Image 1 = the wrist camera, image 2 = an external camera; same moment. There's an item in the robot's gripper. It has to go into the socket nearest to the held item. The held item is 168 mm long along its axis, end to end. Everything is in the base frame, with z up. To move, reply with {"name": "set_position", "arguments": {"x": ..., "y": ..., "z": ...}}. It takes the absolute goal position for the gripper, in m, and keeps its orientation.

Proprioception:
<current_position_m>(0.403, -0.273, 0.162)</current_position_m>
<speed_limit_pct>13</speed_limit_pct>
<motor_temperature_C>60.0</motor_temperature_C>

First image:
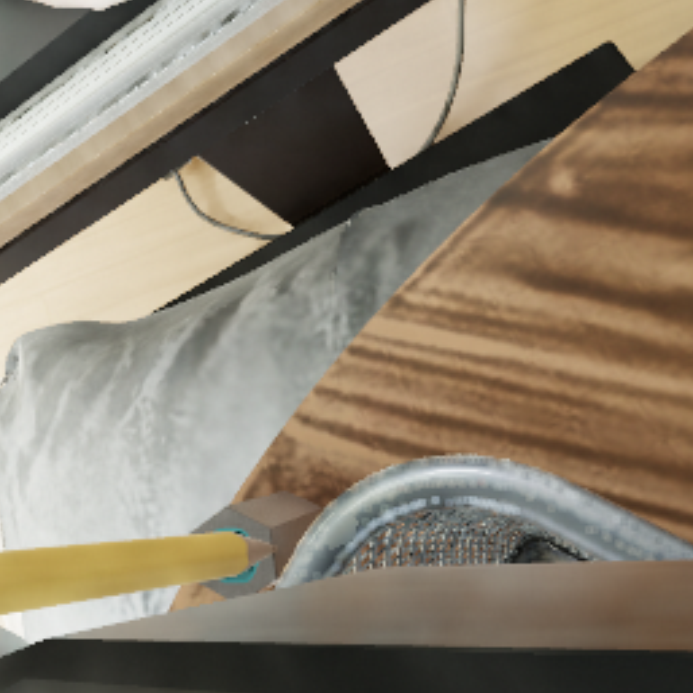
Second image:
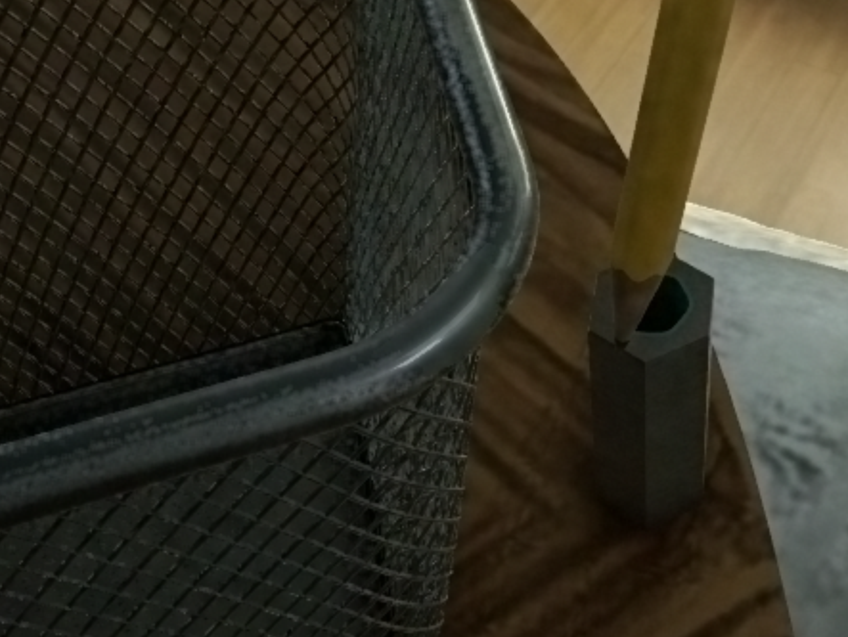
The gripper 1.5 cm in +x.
{"name": "set_position", "arguments": {"x": 0.418, "y": -0.273, "z": 0.162}}

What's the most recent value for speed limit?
13%
